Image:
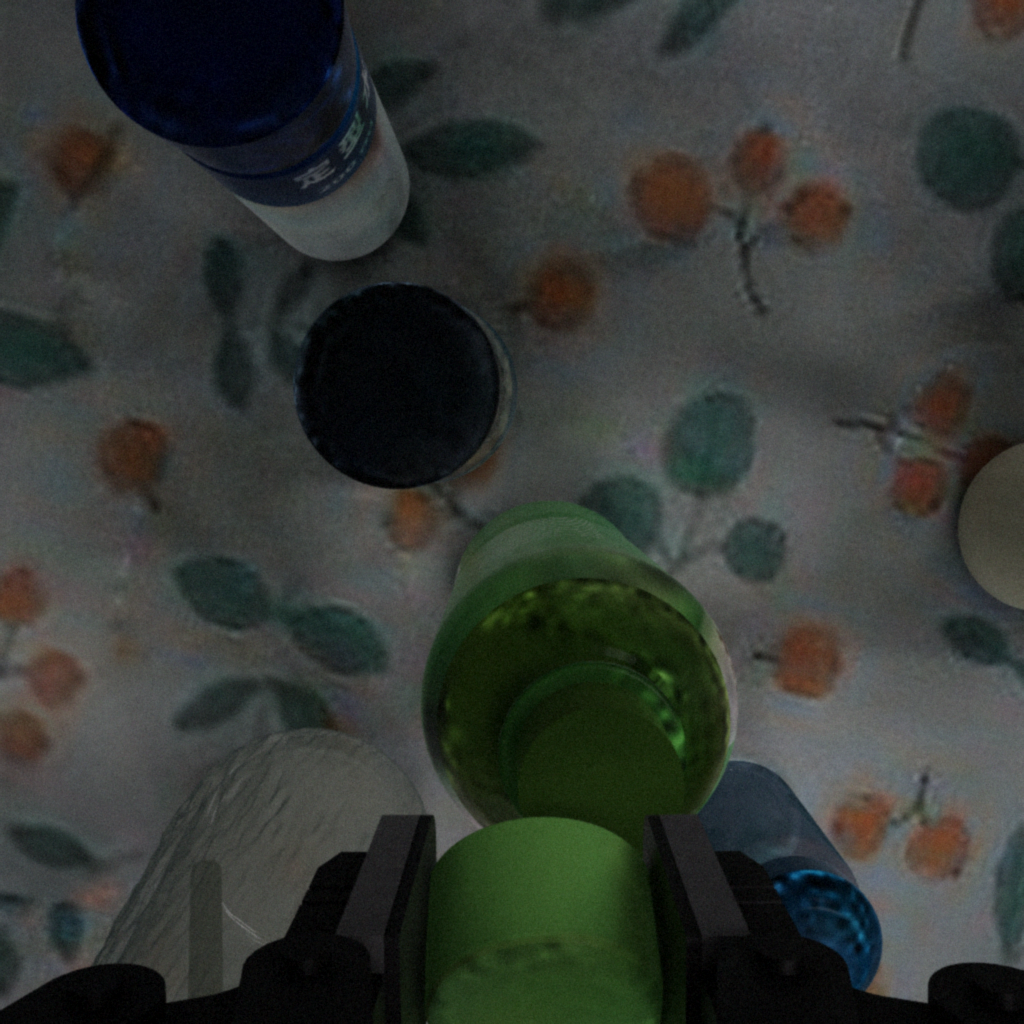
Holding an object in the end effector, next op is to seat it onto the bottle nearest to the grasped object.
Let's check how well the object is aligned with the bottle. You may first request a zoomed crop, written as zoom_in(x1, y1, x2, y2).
zoom_in(280, 524, 780, 1024)
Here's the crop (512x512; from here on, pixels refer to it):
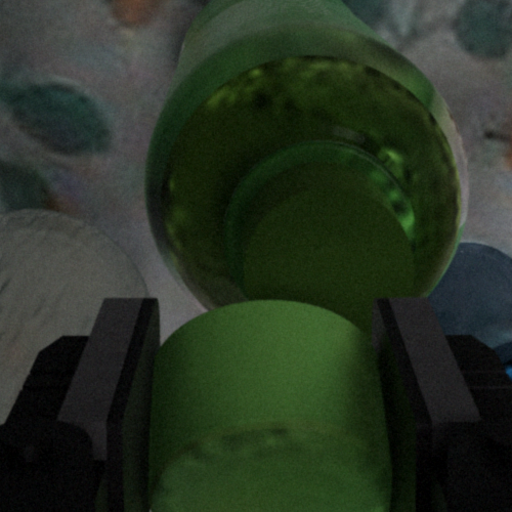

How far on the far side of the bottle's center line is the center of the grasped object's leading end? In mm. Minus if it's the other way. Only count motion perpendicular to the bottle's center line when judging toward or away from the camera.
2

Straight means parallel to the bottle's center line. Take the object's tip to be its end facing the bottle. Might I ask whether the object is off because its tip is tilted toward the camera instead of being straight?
Yes

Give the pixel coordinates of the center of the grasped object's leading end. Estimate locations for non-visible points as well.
(265, 375)

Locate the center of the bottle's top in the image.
(329, 271)

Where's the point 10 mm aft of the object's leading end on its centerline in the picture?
(268, 444)

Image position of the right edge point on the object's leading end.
(378, 363)

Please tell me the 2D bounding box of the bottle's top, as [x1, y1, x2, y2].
[243, 187, 414, 354]

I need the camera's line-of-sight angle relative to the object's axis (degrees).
52.7

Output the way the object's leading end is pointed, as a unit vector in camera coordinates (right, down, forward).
[-0.03, -0.56, 0.83]

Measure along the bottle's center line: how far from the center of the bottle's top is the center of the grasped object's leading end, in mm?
29 mm

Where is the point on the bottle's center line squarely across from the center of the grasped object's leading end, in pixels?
(348, 345)

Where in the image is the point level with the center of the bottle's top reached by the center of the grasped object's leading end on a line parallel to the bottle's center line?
(259, 297)
